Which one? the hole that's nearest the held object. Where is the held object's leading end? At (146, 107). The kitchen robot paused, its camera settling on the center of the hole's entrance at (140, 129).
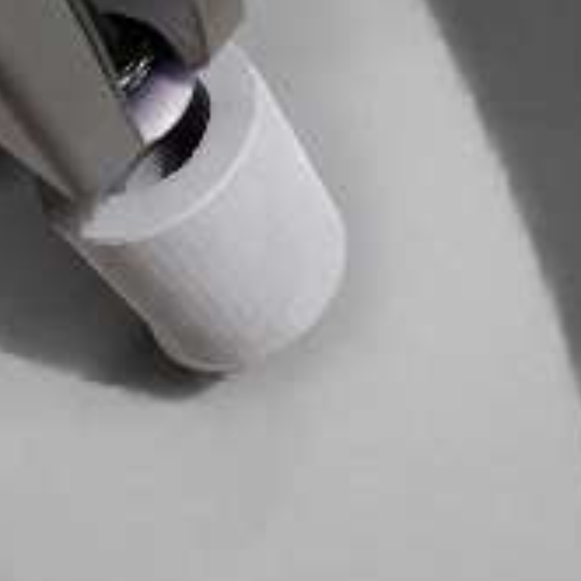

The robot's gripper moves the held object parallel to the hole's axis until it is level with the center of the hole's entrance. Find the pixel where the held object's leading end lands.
(158, 123)

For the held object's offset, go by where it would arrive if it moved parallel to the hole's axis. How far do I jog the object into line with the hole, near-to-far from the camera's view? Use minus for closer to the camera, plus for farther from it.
+0.9 mm

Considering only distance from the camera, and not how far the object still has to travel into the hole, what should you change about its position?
Move it farther from the camera

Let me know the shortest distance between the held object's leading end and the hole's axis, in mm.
1.9
